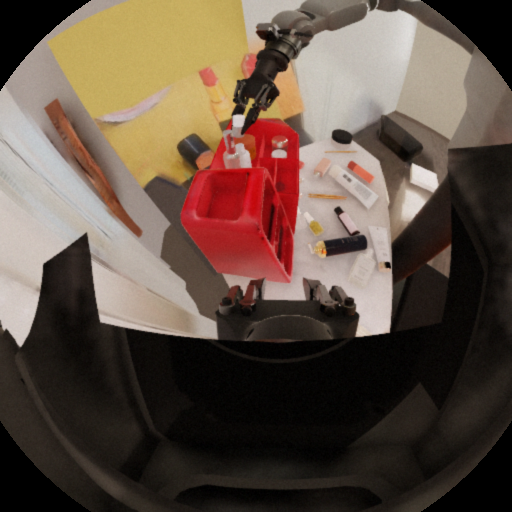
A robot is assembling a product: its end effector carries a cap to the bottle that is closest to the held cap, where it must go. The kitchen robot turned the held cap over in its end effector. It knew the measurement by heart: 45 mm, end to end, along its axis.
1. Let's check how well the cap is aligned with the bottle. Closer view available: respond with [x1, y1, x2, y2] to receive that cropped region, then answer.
[190, 90, 290, 190]
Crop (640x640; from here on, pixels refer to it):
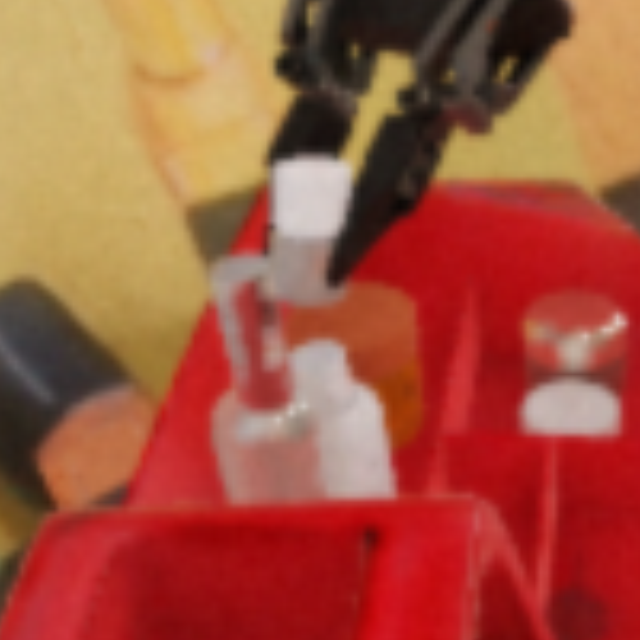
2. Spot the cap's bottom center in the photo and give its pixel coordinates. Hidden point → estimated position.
(308, 294)
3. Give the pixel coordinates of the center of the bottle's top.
(315, 357)
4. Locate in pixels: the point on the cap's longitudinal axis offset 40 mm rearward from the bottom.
(312, 180)
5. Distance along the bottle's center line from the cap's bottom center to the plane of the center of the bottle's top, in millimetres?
Can't tell exactly from this far: roughly 0 to 34 mm. A closer look would settle it.
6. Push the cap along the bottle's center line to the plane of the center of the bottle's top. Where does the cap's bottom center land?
(319, 353)
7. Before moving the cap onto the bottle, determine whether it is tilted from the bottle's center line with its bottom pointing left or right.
left
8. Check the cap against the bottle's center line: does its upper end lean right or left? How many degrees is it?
right, 11°
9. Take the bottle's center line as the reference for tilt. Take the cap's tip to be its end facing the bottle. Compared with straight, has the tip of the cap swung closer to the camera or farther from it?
closer
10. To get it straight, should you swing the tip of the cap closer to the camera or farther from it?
farther
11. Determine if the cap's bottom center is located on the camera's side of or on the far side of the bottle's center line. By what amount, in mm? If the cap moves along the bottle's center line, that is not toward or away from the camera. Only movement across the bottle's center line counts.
Hard to tell from this view: somewhere between 2.0 mm to the camera's side and 14.0 mm to the far side. A closer look or another angle would help.
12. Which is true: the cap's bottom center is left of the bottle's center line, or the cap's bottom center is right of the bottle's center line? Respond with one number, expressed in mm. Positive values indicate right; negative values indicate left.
1.5
